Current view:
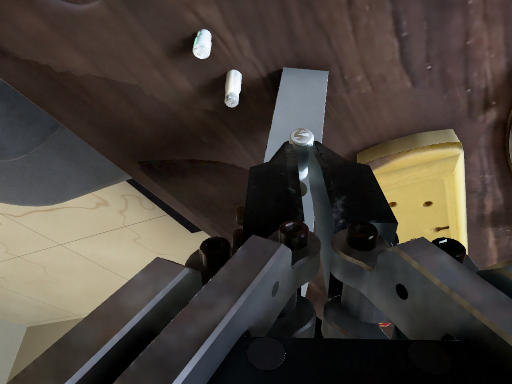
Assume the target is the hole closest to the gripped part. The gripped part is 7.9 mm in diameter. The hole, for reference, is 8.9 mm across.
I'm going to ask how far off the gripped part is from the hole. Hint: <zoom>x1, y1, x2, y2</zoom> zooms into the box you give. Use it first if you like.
<zoom>230, 110, 370, 250</zoom>
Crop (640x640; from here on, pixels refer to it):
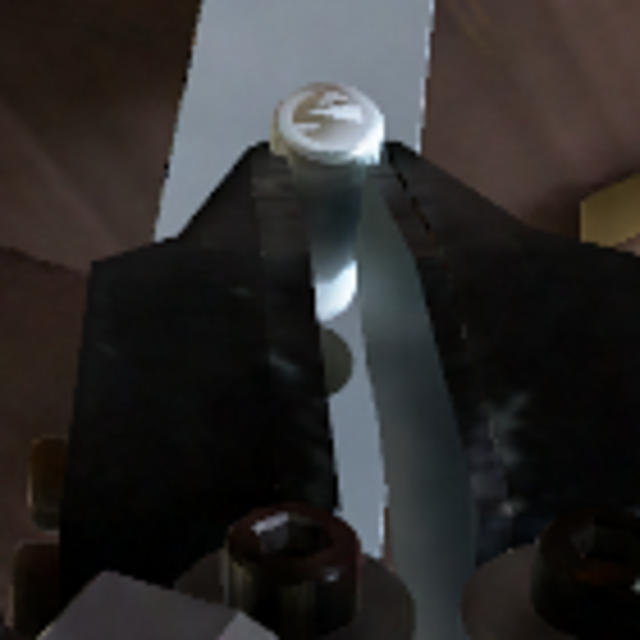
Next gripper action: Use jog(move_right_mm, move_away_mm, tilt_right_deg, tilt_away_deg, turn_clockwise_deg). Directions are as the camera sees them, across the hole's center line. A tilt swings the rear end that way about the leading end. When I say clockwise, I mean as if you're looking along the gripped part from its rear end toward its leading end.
jog(0.1, 6.5, 1, -1, 0)
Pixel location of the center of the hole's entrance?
(304,361)
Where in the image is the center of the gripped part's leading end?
(311,291)
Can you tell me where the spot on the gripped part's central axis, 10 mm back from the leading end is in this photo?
(319,207)
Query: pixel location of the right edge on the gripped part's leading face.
(354,295)
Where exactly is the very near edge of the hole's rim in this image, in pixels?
(299,401)
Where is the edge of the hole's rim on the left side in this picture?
(254,355)
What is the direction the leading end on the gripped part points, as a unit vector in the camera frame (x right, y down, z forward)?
[0.03, 0.60, 0.80]
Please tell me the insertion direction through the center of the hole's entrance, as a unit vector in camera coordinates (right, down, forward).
[0.02, 0.58, 0.81]
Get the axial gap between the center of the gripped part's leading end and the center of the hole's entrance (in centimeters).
1.81
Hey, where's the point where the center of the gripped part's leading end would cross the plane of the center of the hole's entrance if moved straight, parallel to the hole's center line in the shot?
(296,420)
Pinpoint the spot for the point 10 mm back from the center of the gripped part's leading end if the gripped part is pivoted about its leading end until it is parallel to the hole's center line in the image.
(320,208)
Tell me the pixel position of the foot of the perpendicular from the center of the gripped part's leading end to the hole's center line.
(319,229)
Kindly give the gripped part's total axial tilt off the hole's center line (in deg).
1
